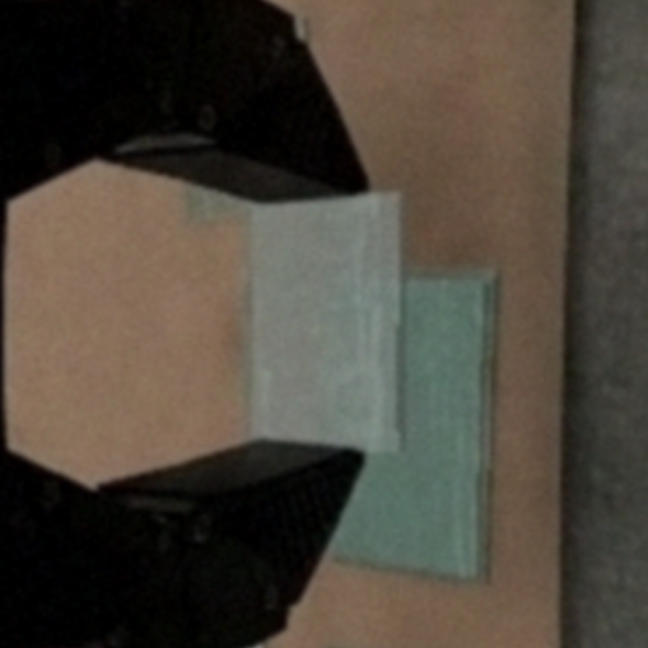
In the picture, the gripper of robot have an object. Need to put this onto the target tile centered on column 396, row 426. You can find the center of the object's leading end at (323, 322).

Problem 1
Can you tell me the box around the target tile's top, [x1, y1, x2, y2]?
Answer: [321, 276, 485, 581]

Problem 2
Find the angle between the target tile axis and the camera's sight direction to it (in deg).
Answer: 30 degrees

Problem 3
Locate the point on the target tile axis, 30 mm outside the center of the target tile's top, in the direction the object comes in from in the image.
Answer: (329, 440)

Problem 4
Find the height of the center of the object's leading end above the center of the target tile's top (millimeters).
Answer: 25 mm

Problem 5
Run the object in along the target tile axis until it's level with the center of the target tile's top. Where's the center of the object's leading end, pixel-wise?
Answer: (378, 321)

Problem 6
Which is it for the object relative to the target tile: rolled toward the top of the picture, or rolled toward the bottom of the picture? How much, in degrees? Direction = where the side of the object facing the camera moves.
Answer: up, 2 degrees

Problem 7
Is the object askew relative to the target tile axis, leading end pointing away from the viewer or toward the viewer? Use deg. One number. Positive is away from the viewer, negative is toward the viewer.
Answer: -4
